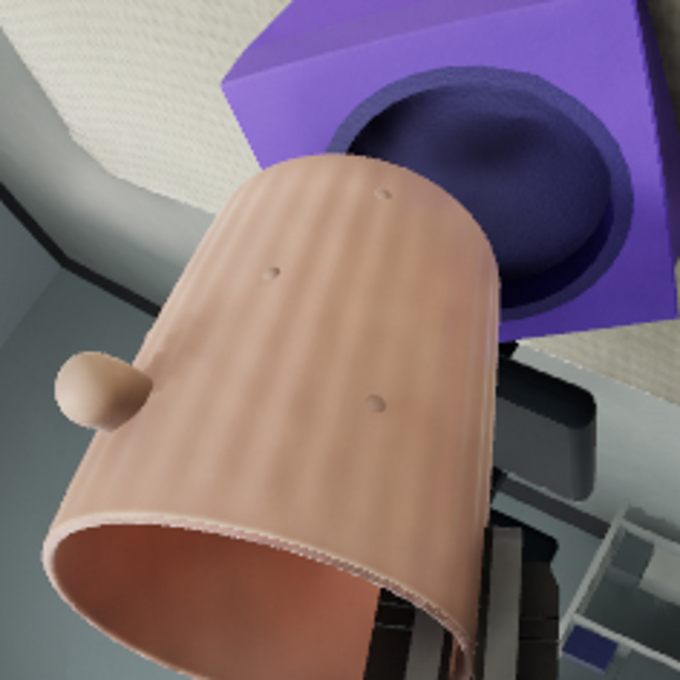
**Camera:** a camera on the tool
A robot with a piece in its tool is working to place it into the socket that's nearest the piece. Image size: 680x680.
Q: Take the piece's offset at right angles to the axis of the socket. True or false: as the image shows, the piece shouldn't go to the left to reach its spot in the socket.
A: True
